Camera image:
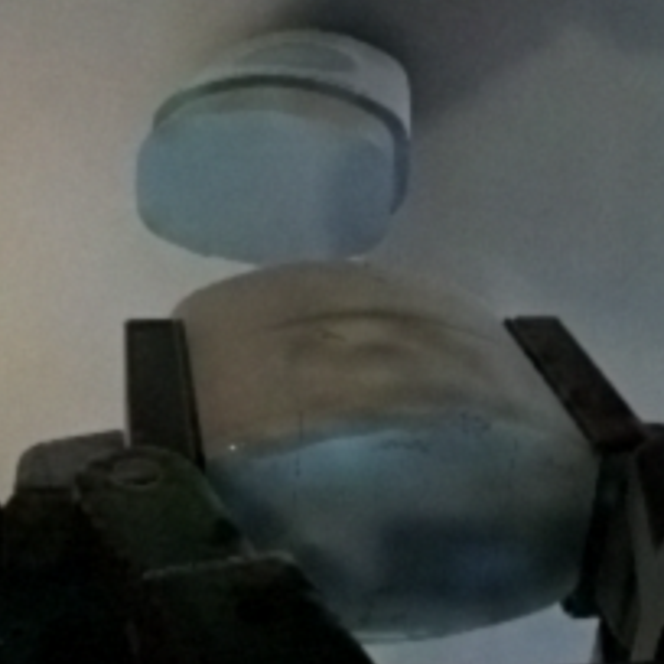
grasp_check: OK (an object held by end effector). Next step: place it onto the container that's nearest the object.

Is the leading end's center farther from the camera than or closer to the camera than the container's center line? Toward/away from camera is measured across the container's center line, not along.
Farther
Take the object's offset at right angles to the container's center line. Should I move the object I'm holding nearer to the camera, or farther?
I should move it nearer.
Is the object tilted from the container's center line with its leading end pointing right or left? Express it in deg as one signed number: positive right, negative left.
-13
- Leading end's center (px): x=333, y=364
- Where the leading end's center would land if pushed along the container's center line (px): x=348, y=287
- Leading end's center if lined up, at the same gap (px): x=232, y=248
